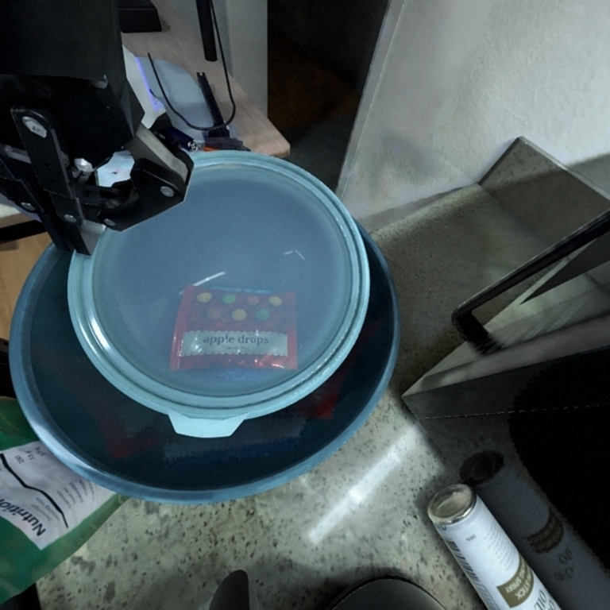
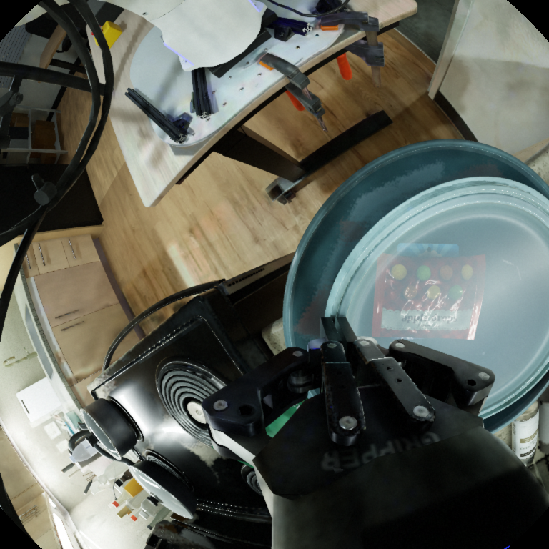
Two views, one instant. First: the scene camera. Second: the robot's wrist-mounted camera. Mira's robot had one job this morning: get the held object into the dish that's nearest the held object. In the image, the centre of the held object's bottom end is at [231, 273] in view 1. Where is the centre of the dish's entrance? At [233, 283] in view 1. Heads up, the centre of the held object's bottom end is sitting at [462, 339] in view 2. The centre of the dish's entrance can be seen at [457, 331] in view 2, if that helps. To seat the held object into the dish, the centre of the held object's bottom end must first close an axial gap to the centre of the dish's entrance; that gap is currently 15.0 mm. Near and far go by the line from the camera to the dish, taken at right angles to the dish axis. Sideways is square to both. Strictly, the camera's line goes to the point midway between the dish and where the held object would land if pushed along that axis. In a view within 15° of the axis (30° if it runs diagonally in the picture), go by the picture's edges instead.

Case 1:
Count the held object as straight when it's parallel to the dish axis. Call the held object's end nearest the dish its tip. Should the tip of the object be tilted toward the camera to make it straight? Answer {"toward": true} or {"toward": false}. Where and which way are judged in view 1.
{"toward": true}

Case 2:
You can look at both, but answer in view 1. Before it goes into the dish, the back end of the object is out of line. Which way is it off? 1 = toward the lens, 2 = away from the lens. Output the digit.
1

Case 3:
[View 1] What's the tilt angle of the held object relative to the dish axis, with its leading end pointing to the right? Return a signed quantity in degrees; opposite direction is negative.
+3

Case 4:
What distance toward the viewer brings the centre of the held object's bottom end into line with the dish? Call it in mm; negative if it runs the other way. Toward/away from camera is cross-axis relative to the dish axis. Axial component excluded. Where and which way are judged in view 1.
0

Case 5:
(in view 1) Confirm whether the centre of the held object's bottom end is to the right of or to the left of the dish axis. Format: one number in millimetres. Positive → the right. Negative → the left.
0
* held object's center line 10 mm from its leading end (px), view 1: [229, 268]
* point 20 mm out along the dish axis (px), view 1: [230, 270]
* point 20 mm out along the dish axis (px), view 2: [464, 342]
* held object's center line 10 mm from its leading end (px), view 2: [466, 347]
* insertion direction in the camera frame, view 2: [0.37, -0.20, 0.91]
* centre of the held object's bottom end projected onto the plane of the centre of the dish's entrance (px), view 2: [457, 331]
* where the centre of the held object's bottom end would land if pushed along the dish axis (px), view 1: [233, 283]
